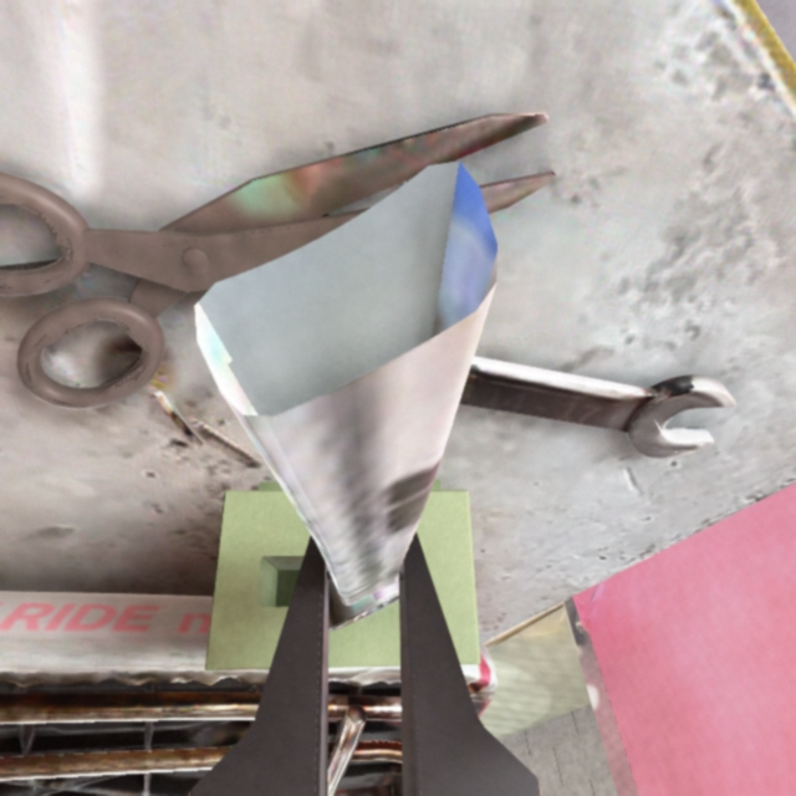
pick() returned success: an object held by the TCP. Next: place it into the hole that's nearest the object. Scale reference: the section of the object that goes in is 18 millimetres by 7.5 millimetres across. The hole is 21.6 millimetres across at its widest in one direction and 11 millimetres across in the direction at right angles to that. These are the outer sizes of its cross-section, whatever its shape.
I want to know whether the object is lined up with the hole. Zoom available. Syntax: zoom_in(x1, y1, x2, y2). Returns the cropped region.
zoom_in(200, 420, 530, 750)
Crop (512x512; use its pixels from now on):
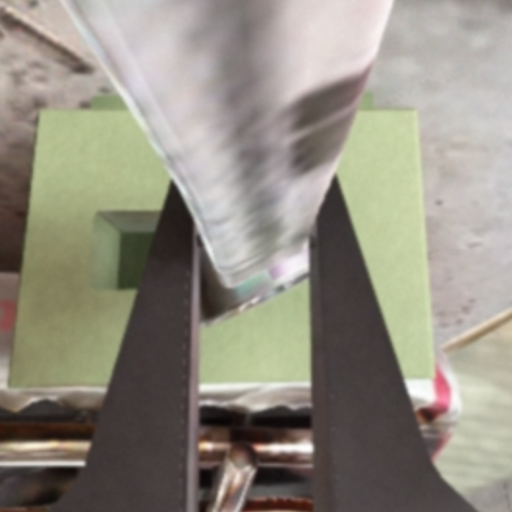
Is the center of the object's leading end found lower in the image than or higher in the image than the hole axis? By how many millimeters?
lower, 4.1 mm
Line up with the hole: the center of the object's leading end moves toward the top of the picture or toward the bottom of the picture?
up
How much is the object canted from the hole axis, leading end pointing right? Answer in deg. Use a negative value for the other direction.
2
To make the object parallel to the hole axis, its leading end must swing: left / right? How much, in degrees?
left, 2°
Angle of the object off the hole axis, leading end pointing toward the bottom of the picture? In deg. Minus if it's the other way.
1
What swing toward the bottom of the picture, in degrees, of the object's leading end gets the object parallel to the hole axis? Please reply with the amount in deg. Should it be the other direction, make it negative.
-1
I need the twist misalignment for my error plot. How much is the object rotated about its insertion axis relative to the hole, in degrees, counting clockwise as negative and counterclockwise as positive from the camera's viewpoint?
25°
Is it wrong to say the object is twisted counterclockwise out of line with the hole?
No
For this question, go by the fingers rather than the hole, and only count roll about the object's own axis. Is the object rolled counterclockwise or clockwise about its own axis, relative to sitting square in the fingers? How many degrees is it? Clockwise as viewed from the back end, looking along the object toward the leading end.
counterclockwise, 24°
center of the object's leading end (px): (260, 269)
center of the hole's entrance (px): (165, 248)
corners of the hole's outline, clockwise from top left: (94, 210), (239, 209), (238, 287), (87, 290)
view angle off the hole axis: 7°
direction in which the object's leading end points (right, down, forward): [-0.03, 0.42, 0.91]
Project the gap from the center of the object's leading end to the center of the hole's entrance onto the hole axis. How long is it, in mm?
Can't tell exactly when looking along the axis: roughly 18 to 32 mm. A look from the side would help.
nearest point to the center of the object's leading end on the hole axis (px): (151, 234)
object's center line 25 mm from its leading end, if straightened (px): (263, 250)
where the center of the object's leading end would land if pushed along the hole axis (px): (258, 278)
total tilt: 2°
